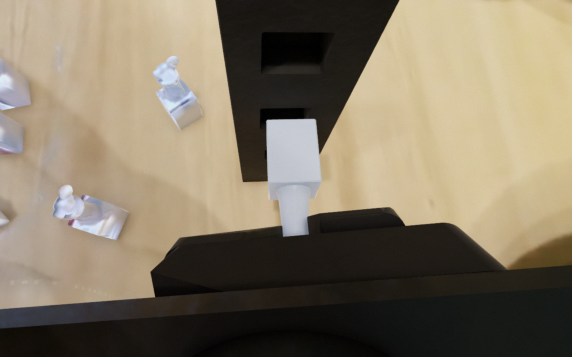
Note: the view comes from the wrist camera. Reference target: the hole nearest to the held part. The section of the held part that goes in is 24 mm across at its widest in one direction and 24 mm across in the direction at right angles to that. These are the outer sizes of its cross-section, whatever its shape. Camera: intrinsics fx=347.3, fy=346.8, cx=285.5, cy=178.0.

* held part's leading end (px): [289, 131]
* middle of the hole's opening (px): [284, 119]
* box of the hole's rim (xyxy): [259, 107, 311, 129]
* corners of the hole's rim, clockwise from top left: [260, 108], [311, 107], [304, 128], [259, 129]
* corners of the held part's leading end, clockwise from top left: [266, 118], [316, 117], [310, 142], [266, 143]
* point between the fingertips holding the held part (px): [296, 235]
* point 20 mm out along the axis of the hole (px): [286, 155]
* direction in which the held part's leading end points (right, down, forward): [-0.05, -0.92, 0.39]
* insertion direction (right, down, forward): [-0.06, -0.96, 0.27]
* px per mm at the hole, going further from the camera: 0.8
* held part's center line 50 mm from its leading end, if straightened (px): [296, 229]
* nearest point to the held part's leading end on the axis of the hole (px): [284, 132]
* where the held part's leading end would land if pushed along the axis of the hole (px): [289, 117]

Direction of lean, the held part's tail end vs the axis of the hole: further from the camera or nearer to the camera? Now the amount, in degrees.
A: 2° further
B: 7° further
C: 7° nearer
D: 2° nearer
C

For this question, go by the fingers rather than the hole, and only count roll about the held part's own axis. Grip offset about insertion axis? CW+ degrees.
+8°

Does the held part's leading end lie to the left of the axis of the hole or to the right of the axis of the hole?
right

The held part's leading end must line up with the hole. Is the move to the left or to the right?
left

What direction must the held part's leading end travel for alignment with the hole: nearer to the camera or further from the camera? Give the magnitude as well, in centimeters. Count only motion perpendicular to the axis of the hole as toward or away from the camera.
further, 0.17 cm
